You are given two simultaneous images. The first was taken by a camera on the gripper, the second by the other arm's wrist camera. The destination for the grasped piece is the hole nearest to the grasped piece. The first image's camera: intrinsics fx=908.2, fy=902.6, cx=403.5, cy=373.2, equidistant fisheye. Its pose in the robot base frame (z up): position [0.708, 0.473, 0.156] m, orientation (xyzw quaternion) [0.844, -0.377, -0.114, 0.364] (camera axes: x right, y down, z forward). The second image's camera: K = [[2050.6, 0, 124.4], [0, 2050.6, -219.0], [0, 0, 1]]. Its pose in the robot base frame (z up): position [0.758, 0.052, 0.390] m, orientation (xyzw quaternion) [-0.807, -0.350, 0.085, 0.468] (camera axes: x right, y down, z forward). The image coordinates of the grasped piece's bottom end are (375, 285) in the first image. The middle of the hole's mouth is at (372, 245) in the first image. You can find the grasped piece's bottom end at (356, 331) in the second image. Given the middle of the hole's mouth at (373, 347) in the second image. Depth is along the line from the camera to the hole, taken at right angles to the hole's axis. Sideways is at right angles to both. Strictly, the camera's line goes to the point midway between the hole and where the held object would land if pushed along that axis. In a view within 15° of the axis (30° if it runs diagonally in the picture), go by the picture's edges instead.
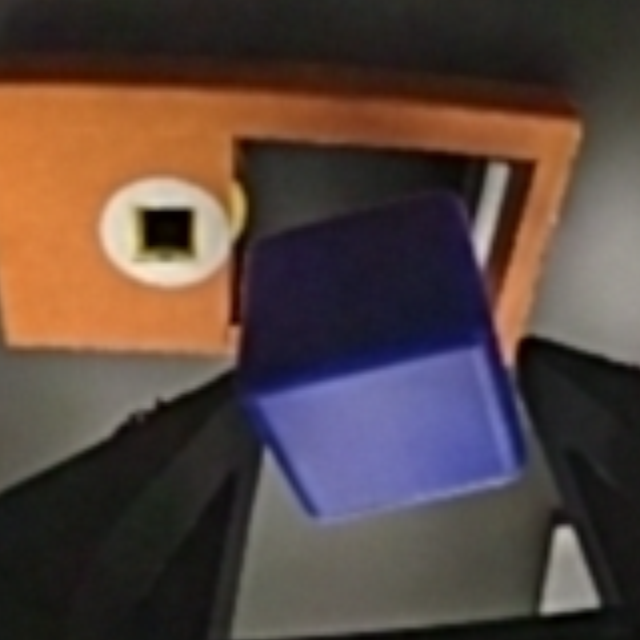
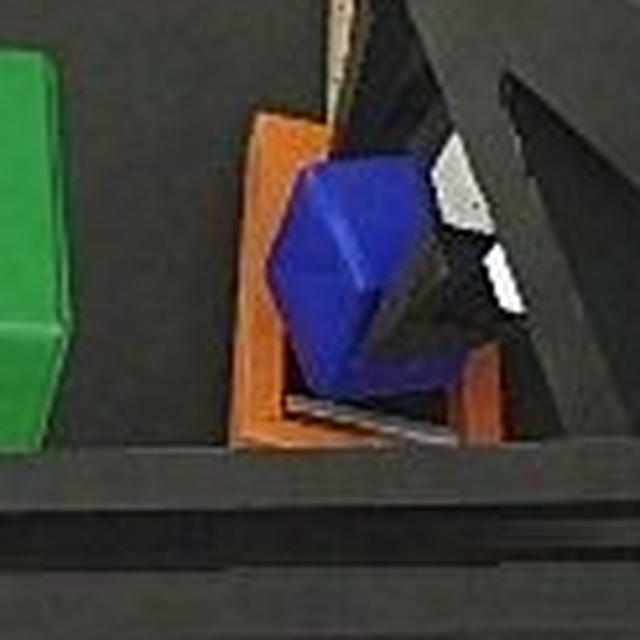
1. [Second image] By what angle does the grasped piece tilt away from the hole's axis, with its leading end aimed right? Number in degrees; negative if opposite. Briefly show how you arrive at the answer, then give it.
Leading end at (356, 331)
30 mm back along its center line: (390, 246)
If it were straight, that would be at (388, 246)
The difference has a component of 2.1 px right
At about 4.35 px/mm, that's 2.1 / 4.35 = 0.5 mm
Its back end leans asin(0.5 / 30) = 1° that way, so its leading end points left
=> -1
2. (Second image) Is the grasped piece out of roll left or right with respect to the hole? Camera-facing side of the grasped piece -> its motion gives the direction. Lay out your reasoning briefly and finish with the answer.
Across its leading end, its midline runs from (286, 338) to (425, 324)
Matched to the hole, that would run from (281, 314) to (431, 348)
So it's rolled about 22° right
=> Right
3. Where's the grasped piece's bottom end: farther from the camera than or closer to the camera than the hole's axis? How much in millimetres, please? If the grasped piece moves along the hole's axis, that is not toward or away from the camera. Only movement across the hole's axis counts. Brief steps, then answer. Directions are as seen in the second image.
The second image: leading end at (356, 331), hole at (373, 347)
The first image: leading end at (375, 285), hole at (372, 245)
Let g be the gap along the axis, d the offset away from the second image's camera, and s the offset to the right in the second image
s ≈ -5.3 mm
In the second image it looks 1.9 mm out along the axis: 0.7 g + 0.72 d + 0.01 s = 1.9
In the first image it looks 7.8 mm out along the axis: 0.6 g - 0.37 d - 0.72 s = 7.8
Solving: g = 5.2 mm, d = -2.3 mm
=> 2.3 mm closer
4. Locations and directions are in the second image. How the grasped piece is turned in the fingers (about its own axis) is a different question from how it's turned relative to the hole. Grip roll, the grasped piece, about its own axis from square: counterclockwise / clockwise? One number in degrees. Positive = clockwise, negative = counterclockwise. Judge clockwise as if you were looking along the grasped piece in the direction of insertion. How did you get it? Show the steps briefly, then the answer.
Across its leading end, its midline runs from (286, 338) to (425, 324)
Square in the fingers, that would run from (282, 326) to (429, 335)
So it's rolled about 11° counterclockwise
=> -11
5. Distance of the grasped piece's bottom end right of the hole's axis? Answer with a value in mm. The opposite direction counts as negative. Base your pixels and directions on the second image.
-5.3
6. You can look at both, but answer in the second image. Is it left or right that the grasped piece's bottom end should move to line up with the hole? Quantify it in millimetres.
5.3 mm right
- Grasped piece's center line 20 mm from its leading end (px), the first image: (382, 354)
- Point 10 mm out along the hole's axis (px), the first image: (375, 277)
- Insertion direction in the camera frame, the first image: [-0.08, -0.70, 0.71]
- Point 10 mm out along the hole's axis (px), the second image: (384, 320)
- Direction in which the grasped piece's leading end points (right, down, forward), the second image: [-0.21, 0.81, 0.55]
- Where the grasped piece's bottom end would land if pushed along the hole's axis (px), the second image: (351, 345)
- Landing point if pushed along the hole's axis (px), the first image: (373, 268)
